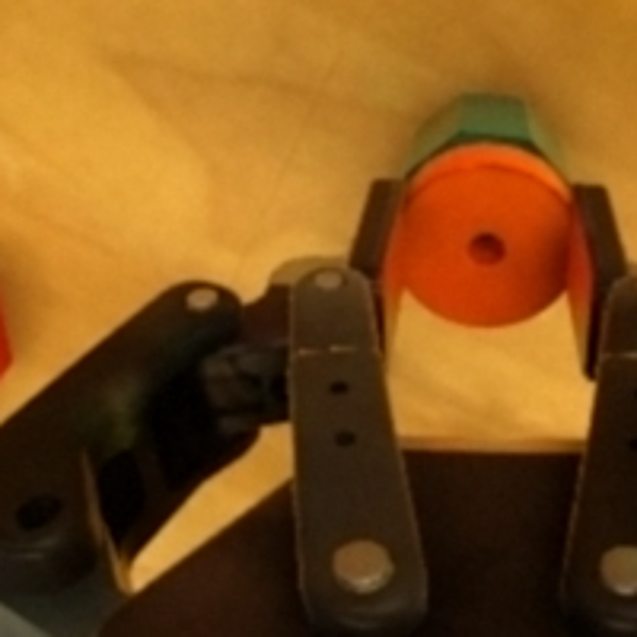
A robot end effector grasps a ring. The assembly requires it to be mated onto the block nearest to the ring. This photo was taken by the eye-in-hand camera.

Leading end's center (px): (487, 227)
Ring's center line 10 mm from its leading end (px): (486, 251)
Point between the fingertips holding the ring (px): (487, 224)
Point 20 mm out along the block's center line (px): (487, 253)
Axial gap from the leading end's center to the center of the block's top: 12.6 mm
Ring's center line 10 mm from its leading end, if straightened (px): (487, 247)
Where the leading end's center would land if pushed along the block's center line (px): (486, 205)
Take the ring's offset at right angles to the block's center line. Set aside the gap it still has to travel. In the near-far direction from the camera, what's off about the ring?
It's too near the camera.
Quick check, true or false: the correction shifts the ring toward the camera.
False
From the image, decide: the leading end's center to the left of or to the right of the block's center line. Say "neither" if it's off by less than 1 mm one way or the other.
neither
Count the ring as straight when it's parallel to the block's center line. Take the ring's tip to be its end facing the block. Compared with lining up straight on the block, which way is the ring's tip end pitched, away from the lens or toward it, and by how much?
Toward the lens, 5°
